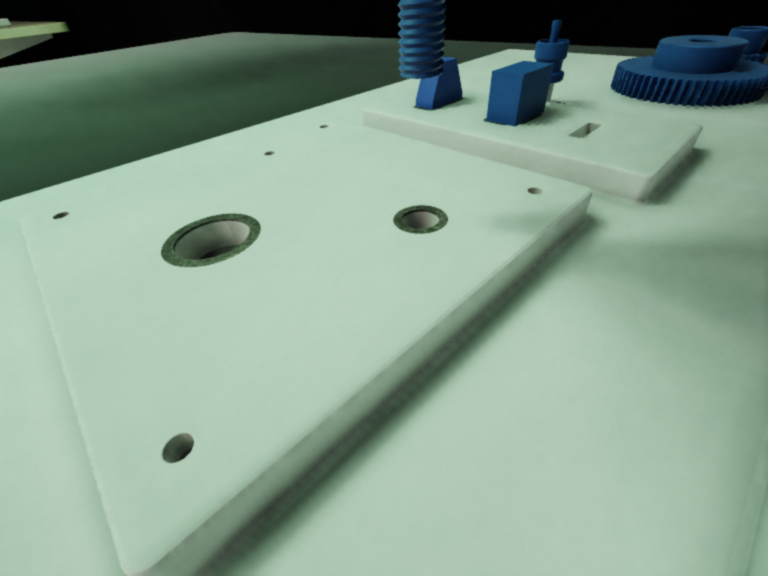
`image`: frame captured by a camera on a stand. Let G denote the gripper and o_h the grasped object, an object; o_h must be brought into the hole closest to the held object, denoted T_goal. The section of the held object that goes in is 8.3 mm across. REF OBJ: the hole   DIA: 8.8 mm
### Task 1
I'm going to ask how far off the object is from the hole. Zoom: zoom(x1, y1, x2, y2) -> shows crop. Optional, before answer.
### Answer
zoom(280, 0, 620, 340)
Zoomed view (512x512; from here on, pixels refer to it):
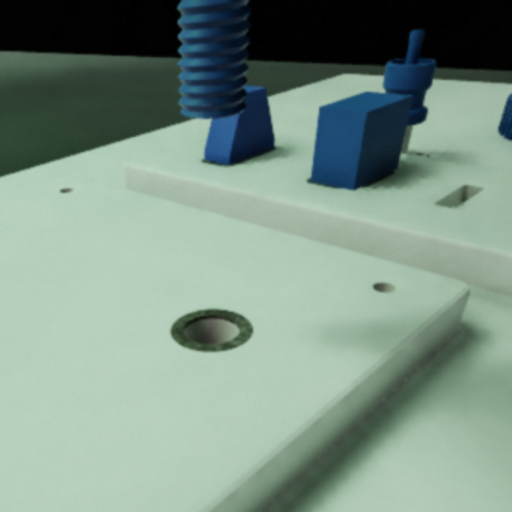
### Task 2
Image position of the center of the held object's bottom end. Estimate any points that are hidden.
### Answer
(212, 110)
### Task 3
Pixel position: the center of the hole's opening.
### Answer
(211, 329)
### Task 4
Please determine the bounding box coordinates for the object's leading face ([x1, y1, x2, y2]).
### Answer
[179, 103, 245, 119]
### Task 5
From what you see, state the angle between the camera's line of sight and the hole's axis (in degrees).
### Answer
59°
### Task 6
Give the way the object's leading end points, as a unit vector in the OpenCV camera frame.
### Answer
[0.06, 0.73, 0.68]
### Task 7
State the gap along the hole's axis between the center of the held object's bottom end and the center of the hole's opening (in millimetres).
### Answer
29 mm
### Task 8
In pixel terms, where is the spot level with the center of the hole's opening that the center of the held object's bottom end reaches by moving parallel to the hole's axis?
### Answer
(211, 321)
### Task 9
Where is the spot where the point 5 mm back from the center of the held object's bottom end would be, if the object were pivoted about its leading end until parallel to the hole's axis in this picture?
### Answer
(212, 61)
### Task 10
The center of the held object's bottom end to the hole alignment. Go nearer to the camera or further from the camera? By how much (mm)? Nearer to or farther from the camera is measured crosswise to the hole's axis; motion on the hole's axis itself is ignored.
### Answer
Nearer, 2 mm
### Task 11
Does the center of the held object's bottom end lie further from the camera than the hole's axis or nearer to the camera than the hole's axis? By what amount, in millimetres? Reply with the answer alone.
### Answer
Further, 2 mm
